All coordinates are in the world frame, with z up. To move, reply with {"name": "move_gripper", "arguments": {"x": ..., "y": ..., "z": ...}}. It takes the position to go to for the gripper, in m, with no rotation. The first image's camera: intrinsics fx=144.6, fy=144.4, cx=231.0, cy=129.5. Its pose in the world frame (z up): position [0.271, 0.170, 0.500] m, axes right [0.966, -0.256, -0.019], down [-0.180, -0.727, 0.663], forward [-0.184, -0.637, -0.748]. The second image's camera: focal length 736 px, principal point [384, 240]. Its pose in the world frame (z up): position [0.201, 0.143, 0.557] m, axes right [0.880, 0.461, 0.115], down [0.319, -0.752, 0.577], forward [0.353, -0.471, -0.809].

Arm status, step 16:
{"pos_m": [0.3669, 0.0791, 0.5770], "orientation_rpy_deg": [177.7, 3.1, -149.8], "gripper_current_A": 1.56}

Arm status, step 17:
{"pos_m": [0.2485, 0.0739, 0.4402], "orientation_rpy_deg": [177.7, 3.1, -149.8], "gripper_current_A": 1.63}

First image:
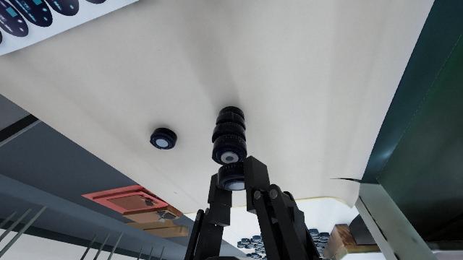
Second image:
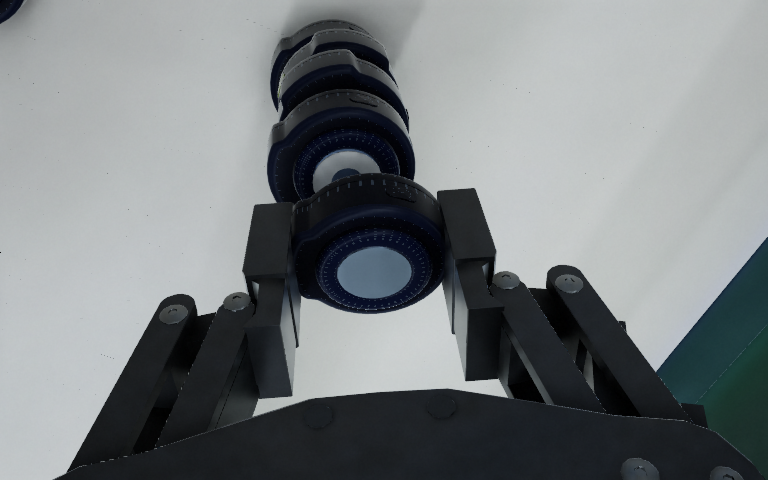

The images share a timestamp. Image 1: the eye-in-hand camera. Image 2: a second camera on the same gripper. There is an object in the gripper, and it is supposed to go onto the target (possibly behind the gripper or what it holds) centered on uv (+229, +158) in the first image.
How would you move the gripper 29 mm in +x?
{"name": "move_gripper", "arguments": {"x": 0.2775, "y": 0.0739, "z": 0.4402}}
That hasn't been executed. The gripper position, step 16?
[0.3669, 0.0791, 0.5770]
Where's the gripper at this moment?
[0.2485, 0.0739, 0.4402]
